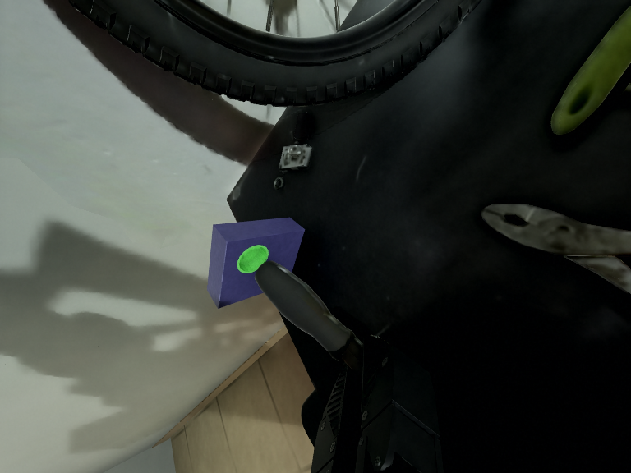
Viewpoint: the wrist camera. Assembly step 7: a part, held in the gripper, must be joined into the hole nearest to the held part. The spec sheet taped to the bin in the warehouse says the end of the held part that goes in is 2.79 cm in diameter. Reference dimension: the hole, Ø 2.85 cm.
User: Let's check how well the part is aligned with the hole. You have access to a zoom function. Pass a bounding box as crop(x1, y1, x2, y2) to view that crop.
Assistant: crop(230, 250, 360, 380)
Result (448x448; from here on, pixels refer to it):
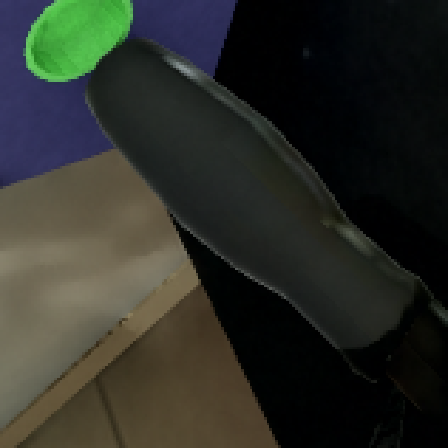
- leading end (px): (112, 63)
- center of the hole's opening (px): (81, 33)
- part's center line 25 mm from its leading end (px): (168, 119)
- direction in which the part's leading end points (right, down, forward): [-0.71, -0.55, 0.44]
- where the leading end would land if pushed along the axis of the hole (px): (100, 48)
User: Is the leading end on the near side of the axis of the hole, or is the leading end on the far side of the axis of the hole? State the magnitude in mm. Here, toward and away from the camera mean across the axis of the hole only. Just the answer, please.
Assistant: 10.4 mm to the far side
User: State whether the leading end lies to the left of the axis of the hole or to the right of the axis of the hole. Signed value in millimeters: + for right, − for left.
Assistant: 1.1
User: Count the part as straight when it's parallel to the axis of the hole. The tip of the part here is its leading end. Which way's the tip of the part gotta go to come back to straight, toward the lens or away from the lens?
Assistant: Away
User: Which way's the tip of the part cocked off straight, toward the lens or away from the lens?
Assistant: Toward
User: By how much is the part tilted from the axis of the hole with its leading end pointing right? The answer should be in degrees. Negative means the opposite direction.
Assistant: -3
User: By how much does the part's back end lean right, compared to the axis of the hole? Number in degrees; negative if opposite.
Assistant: 3
